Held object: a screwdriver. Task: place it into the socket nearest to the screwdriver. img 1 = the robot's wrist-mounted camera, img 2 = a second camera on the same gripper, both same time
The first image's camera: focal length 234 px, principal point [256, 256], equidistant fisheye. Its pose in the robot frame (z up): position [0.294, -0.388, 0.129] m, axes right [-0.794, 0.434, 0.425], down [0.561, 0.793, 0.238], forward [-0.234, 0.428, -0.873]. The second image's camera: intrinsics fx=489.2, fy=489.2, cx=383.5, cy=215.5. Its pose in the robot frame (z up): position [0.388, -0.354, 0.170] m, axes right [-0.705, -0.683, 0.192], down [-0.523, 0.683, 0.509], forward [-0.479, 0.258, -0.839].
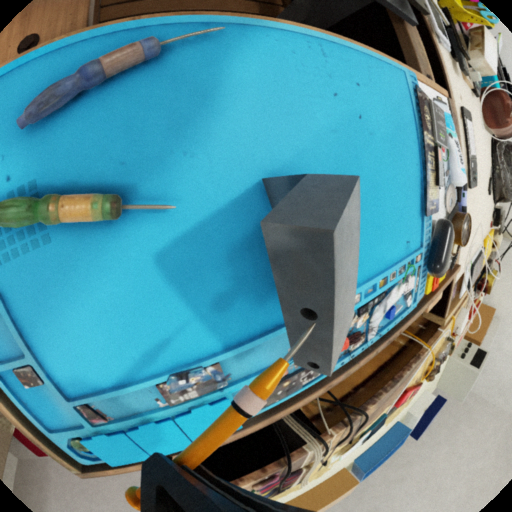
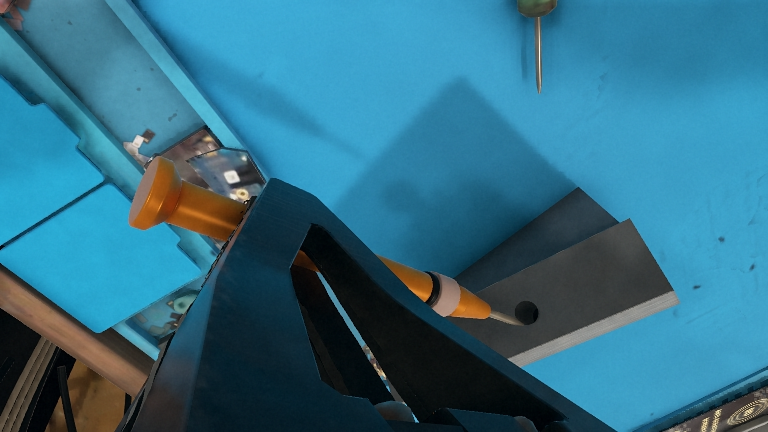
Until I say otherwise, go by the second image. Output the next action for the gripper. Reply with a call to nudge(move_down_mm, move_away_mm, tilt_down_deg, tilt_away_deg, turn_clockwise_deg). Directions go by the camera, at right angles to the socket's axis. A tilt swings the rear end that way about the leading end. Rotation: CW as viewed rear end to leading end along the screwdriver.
nudge(-3.7, 0.0, 6, -19, 0)
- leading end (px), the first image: [314, 323]
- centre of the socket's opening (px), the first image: [308, 314]
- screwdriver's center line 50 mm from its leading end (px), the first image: [227, 423]
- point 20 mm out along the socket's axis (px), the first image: [285, 357]
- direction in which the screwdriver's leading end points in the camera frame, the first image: [0.65, -0.70, 0.31]
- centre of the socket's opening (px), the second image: [526, 312]
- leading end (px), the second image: [522, 324]
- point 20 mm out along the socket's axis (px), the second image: [504, 308]
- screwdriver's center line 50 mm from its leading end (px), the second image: [401, 281]
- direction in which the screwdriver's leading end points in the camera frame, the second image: [0.75, 0.34, 0.57]
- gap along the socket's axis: 2 mm
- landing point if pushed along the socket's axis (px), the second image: [524, 324]
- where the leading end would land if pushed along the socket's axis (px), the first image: [316, 319]
